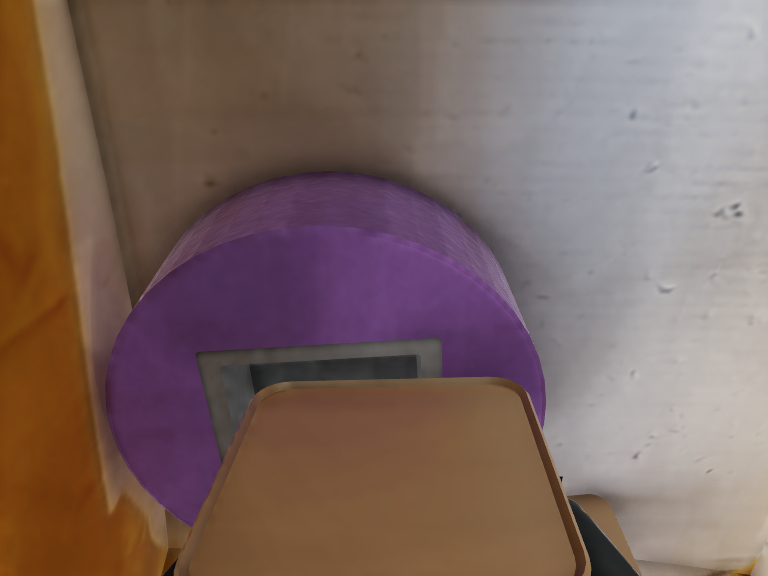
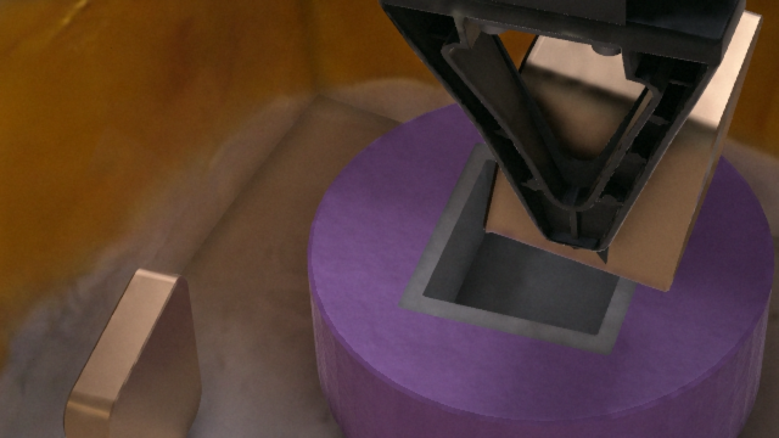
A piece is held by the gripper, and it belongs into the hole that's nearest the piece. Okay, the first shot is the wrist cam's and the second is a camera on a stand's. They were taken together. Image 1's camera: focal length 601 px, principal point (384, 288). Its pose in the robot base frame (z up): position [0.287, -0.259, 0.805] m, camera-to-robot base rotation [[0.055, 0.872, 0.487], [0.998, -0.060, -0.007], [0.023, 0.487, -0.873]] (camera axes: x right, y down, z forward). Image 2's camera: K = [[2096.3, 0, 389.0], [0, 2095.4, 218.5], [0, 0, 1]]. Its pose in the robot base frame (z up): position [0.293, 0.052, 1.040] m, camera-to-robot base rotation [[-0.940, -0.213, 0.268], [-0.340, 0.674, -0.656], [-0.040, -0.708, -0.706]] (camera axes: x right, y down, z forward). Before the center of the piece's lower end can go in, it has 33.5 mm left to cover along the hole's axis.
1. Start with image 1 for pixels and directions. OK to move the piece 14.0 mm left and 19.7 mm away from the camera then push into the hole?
No. Tilt the piece's back end 4° right and 8° away from the camera, pivoting on its leading end. Then make that move, and slide it straight in.
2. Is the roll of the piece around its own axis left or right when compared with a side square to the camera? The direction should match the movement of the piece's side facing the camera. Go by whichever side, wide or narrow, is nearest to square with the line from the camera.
Left
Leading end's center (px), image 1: (393, 472)
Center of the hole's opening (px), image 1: (328, 427)
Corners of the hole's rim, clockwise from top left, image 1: (217, 366), (422, 354), (425, 481), (247, 491)
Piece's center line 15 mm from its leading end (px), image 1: (391, 531)
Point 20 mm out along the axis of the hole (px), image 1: (323, 490)
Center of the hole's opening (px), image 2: (539, 244)
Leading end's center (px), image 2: (601, 203)
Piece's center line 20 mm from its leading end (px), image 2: (619, 135)
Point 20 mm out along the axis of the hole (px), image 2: (540, 182)
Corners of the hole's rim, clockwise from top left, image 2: (486, 158), (651, 194), (596, 337), (421, 295)
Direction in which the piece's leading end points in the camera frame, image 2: [-0.12, 0.70, 0.71]
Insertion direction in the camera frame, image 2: [0.04, 0.71, 0.71]
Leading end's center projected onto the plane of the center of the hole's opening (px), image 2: (596, 309)
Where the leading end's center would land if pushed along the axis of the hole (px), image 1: (388, 364)
